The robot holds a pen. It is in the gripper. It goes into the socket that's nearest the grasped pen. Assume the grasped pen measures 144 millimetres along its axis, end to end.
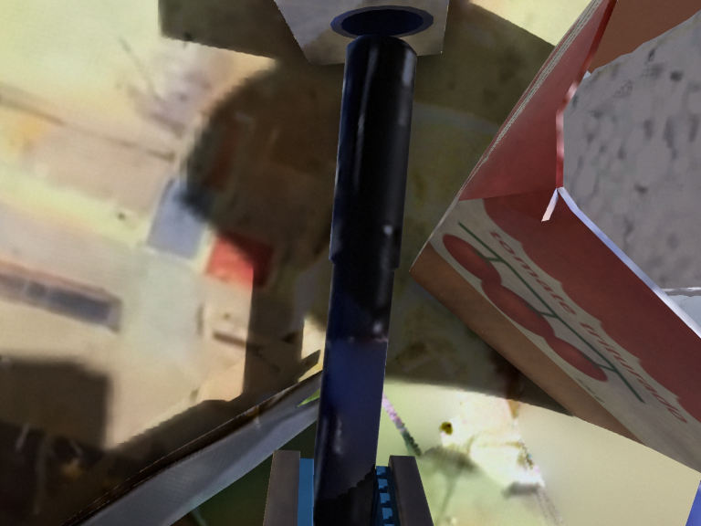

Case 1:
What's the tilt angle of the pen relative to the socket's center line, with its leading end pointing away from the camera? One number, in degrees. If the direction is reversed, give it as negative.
+1
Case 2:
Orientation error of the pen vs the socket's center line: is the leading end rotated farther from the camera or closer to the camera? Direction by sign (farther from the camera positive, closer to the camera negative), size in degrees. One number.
+1
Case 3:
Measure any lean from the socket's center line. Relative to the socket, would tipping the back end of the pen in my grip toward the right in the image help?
Yes
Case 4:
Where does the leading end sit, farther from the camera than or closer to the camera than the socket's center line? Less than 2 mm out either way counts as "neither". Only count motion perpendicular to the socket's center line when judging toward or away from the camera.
closer
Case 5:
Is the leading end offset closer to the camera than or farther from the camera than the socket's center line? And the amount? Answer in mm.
6.4 mm closer
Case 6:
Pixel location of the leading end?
(382, 42)
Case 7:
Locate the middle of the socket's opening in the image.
(382, 23)
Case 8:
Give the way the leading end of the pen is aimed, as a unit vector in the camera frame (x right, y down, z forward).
[0.09, -1.00, 0.00]
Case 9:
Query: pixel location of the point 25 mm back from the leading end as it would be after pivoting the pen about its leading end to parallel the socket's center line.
(388, 151)
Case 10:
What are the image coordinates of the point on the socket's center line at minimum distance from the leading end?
(383, 52)
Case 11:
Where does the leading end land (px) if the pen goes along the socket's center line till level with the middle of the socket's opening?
(380, 12)
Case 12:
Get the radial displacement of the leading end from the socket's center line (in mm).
6.4
